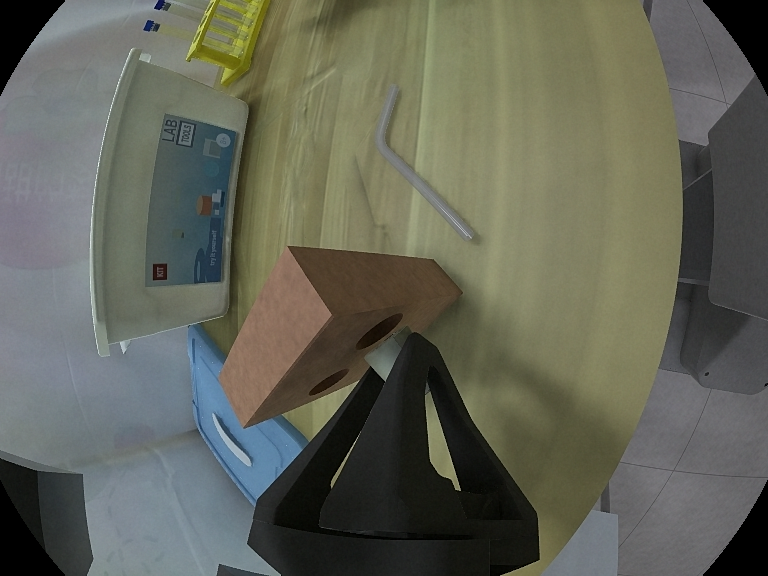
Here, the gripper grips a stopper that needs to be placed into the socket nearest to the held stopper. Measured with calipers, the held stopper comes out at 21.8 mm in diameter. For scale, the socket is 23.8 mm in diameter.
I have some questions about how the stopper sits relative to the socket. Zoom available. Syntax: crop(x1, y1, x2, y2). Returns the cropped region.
crop(330, 290, 440, 400)
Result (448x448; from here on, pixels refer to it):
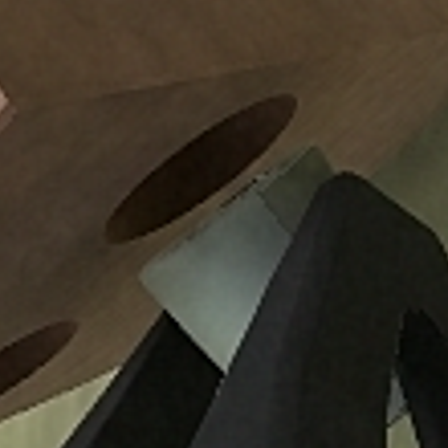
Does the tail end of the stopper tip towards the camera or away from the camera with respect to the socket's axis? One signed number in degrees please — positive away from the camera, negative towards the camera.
14
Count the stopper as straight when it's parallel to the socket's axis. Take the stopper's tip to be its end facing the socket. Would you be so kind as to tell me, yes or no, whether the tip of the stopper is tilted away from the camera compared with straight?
No
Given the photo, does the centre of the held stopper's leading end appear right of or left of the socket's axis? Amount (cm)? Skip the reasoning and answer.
Left, 0.04 cm
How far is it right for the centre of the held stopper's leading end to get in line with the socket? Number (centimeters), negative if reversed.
0.04
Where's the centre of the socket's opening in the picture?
(202, 171)
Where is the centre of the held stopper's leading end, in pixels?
(223, 205)
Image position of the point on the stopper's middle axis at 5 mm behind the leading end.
(255, 246)
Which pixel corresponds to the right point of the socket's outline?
(297, 100)
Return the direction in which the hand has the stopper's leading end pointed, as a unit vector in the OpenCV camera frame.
[-0.61, -0.78, 0.10]
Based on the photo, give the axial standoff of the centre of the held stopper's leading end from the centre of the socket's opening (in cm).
0.46 cm
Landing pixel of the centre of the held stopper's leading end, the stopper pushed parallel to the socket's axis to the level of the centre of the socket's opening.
(196, 169)
